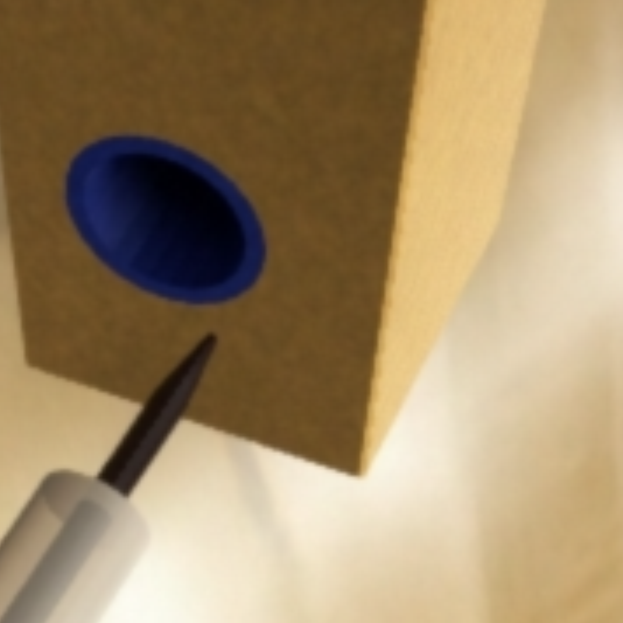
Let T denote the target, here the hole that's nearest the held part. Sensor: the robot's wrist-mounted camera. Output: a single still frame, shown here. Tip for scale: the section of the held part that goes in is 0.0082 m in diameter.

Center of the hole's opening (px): (163, 223)
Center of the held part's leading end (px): (212, 337)
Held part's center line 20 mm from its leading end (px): (63, 558)
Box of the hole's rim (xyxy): [83, 152, 245, 289]
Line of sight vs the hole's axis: 51 deg
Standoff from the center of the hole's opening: 15 mm
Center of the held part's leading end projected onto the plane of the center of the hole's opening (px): (298, 190)
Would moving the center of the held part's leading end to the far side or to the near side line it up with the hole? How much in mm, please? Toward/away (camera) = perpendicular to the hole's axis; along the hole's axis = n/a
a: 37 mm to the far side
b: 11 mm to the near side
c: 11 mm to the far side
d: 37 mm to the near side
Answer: c
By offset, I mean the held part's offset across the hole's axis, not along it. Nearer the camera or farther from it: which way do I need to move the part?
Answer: Farther from it.
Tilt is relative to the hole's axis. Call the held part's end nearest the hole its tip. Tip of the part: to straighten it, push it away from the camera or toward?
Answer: Away
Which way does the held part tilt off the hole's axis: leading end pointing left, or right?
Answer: Right
